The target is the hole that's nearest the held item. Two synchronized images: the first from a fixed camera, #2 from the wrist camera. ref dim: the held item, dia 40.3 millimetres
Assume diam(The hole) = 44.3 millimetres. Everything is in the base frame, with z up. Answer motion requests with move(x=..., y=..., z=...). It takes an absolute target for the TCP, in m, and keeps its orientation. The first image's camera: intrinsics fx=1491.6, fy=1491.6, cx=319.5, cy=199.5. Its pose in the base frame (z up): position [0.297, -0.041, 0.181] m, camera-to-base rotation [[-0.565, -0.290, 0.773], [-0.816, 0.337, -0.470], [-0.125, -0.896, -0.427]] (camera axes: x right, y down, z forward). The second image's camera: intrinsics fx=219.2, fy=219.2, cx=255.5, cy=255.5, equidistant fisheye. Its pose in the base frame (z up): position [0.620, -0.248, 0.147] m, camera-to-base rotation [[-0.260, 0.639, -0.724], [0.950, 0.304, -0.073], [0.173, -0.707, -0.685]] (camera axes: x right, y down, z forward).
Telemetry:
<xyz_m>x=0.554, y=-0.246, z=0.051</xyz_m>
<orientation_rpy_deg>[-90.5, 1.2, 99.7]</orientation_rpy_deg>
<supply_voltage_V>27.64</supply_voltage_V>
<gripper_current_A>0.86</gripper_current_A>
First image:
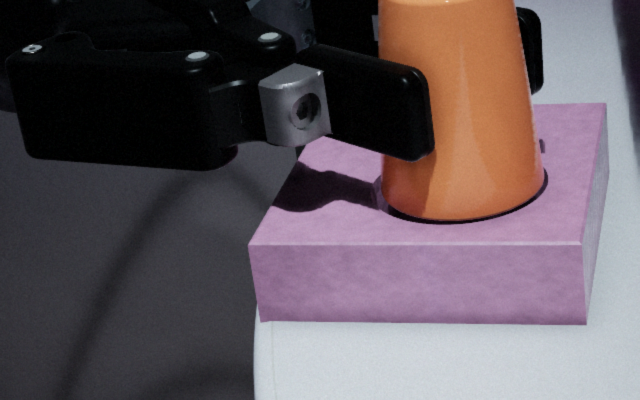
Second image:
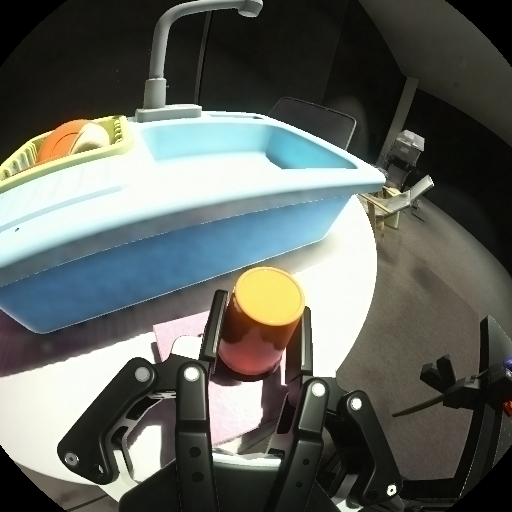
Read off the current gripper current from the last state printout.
0.86 A
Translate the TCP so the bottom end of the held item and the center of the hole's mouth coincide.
move(x=0.556, y=-0.247, z=0.050)
